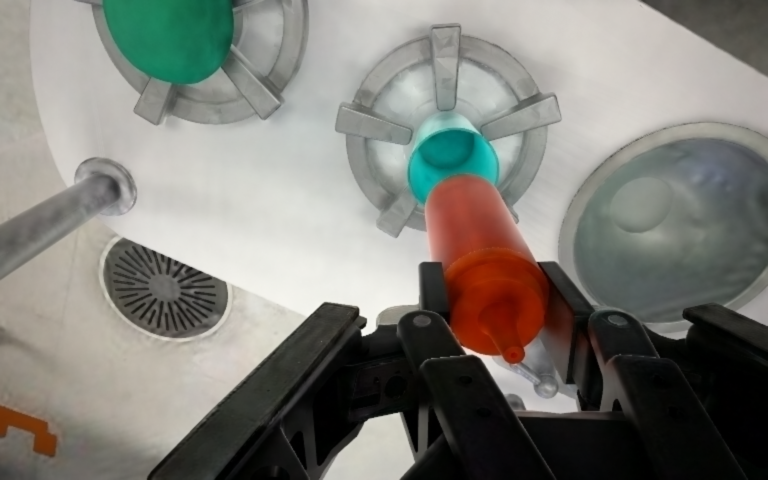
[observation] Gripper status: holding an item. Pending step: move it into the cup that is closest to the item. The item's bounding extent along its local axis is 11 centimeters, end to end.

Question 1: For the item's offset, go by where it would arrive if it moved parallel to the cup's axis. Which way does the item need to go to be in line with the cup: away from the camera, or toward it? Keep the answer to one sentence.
It needs to go toward the camera.
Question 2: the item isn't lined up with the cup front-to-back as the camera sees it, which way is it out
back, away from the camera
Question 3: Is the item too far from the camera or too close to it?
Too far from the camera, by 4 mm.
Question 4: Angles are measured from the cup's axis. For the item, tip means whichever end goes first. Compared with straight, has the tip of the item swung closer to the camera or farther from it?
closer
